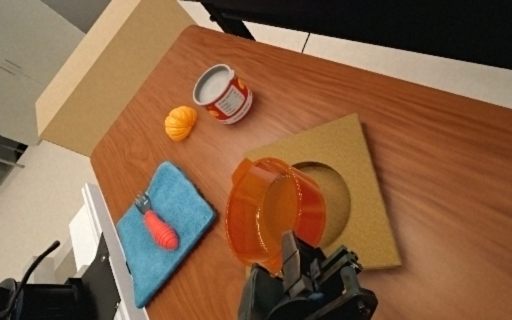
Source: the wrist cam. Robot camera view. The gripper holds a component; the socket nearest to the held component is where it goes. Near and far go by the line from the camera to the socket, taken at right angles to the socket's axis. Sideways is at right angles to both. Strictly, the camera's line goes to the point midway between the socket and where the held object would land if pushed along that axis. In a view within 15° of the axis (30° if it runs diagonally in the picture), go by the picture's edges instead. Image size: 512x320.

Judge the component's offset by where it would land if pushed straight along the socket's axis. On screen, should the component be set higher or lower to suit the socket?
higher
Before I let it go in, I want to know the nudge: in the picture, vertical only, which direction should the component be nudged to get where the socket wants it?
Up
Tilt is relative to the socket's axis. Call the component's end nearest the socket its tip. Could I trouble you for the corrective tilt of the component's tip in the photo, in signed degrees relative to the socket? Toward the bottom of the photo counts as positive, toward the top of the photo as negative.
+11°
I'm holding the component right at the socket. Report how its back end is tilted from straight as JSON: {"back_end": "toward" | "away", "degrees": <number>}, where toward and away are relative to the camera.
{"back_end": "away", "degrees": 11}
